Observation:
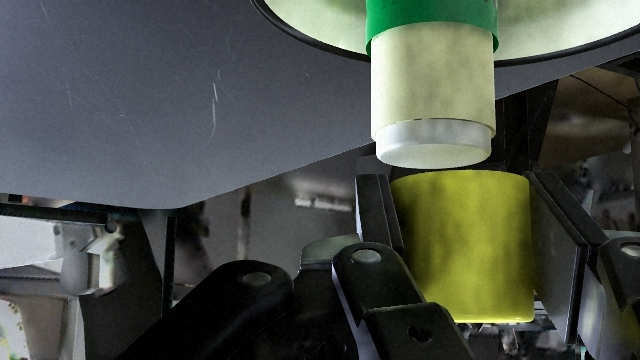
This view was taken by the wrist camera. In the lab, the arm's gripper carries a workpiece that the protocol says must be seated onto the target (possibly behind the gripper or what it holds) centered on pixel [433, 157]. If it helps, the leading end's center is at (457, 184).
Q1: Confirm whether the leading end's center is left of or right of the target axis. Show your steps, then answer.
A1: Leading end at (457, 184), target at (433, 157)
Gap along the axis ≈ 5.2 mm
Pushed straight on, it lands at (457, 161)
Its miss has a component of 24.3 px right
Scale that way ≈ 4.61 px/mm
Offset = 24.3 / 4.61 = 5.3 mm
Answer: right
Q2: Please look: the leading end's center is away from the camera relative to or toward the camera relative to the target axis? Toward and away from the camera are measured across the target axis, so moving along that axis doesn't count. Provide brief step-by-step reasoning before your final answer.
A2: Leading end at (457, 184), target at (433, 157)
Gap along the axis ≈ 5.2 mm
Pushed straight on, it lands at (457, 161)
Its miss has a component of 4.2 px away from the camera
Scale that way ≈ 1.06 px/mm
Offset = 4.2 / 1.06 = 4.0 mm
Answer: away
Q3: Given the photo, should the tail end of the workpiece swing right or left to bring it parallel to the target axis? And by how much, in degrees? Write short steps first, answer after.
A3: Leading end at (457, 184)
20 mm back along its center line: (460, 275)
If it were straight, that would be at (459, 275)
The difference has a component of 1.3 px right
At about 4.73 px/mm, that's 1.3 / 4.73 = 0.3 mm
Its tail end leans asin(0.3 / 20) = 1° that way, so its leading end points left
Answer: left, 1°
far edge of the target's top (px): (434, 170)
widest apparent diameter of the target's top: 115 px
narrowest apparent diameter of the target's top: 27 px
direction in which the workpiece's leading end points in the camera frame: [0.01, -0.98, 0.20]
